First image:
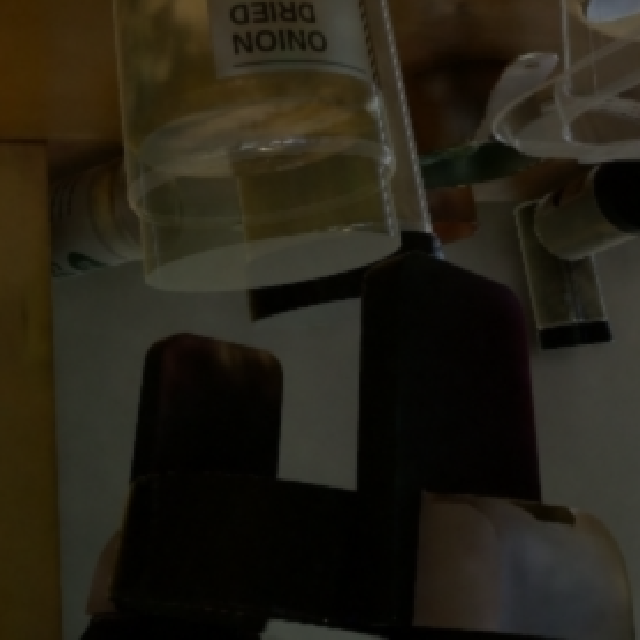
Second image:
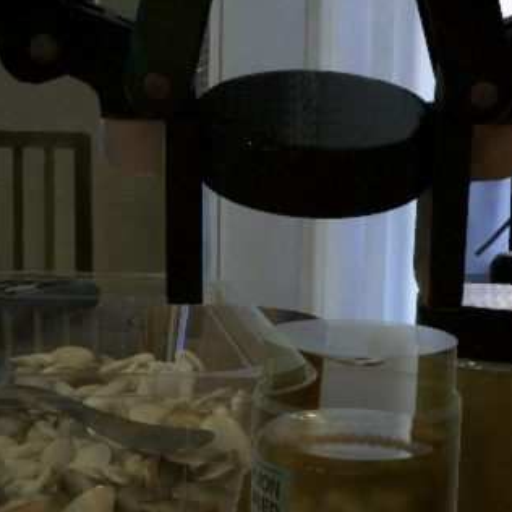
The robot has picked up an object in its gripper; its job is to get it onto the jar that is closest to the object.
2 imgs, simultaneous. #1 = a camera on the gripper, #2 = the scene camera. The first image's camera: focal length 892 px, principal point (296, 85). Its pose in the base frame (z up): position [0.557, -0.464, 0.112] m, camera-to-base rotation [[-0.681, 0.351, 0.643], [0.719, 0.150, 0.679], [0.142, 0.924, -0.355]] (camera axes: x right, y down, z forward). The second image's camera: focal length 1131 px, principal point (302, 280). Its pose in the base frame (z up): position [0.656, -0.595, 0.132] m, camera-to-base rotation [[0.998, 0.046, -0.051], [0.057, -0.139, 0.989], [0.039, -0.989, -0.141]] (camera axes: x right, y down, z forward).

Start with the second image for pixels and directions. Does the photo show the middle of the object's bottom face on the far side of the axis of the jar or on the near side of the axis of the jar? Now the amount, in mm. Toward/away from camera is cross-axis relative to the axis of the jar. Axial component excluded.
10 mm to the near side
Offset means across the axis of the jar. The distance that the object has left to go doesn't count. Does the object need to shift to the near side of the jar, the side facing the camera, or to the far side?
far
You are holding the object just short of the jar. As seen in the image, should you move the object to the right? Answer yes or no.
Yes
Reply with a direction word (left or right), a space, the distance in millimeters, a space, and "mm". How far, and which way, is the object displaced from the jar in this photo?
left 10 mm
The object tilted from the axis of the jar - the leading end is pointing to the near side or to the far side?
Far side
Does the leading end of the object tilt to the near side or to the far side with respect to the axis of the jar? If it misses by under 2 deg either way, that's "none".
Far side
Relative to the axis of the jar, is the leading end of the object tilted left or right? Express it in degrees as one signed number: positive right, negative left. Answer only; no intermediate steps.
-1
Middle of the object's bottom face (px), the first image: (306, 515)
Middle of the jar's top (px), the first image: (274, 266)
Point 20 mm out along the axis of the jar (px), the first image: (292, 404)
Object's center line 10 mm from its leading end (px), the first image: (295, 607)
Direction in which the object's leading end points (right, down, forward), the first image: [0.14, -0.82, 0.55]
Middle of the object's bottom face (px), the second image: (313, 169)
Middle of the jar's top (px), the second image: (359, 335)
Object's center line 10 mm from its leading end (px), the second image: (315, 119)
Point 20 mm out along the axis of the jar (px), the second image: (364, 236)
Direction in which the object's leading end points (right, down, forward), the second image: [-0.05, 0.88, 0.48]
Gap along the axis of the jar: 33 mm
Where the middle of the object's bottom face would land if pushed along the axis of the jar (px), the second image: (306, 342)
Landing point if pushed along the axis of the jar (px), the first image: (271, 248)
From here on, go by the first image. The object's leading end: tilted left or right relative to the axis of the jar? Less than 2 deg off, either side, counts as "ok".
Right
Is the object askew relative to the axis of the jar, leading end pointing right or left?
Right
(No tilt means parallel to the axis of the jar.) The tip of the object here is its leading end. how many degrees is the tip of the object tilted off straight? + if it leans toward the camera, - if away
-13°
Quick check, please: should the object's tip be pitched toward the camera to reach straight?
Yes
